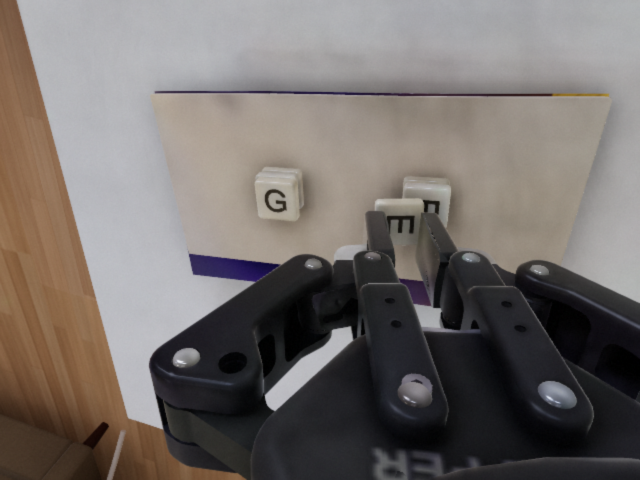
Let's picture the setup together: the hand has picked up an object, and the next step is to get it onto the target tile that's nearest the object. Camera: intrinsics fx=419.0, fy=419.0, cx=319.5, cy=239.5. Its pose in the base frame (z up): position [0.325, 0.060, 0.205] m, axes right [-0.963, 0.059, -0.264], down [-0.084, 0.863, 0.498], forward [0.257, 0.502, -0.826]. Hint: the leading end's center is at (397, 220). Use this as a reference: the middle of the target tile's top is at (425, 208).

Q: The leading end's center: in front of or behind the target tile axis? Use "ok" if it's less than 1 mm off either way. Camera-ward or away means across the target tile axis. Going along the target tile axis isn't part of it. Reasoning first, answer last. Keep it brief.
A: Leading end at (397, 220), target tile at (425, 208)
Gap along the axis ≈ 9.9 mm
Pushed straight on, it lands at (400, 209)
Its miss has a component of 5.0 px away from the viewer
Scale that way ≈ 2.09 px/mm
Offset = 5.0 / 2.09 = 2.4 mm
So: behind

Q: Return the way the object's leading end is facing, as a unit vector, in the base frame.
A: [0.23, 0.07, -0.97]

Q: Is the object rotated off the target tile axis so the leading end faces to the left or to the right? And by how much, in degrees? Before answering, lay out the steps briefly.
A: Leading end at (397, 220)
10 mm back along its center line: (400, 230)
If it were straight, that would be at (394, 231)
The difference has a component of 5.7 px to the right
At about 2.57 px/mm, that's 5.7 / 2.57 = 2.2 mm
Its back end leans asin(2.2 / 10) = 13° that way, so its leading end points to the left
So: left, 13°

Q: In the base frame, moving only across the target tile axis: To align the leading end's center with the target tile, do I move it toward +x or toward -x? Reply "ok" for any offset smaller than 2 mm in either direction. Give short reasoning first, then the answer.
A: Move to the right ≈ 10.4 mm, along [-0.99, 0.11, 0.00]
Move away from the viewer ≈ -2.4 mm, along [0.11, 0.99, 0.00]
x: 10.4 × -0.99 + -2.4 × 0.11 = -10.6 mm
So: -x

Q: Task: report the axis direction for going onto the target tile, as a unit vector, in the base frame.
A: [0.00, 0.00, -1.00]

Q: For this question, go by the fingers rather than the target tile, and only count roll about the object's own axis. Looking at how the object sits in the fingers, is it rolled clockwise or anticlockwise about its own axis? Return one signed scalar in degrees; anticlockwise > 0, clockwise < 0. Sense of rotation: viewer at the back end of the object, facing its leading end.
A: 2

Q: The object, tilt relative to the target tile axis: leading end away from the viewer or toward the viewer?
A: away

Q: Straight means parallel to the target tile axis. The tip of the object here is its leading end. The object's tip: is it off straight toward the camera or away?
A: Away, by 6°.

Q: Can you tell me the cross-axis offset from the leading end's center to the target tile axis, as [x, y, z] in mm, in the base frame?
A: [-10.6, -1.2, 0.0]

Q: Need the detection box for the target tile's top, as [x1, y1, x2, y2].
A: [401, 186, 451, 230]

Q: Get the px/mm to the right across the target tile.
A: 2.4

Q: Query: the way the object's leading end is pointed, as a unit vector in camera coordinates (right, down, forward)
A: [0.04, -0.44, 0.90]

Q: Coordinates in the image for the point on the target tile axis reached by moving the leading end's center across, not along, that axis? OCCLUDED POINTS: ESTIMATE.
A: (424, 219)
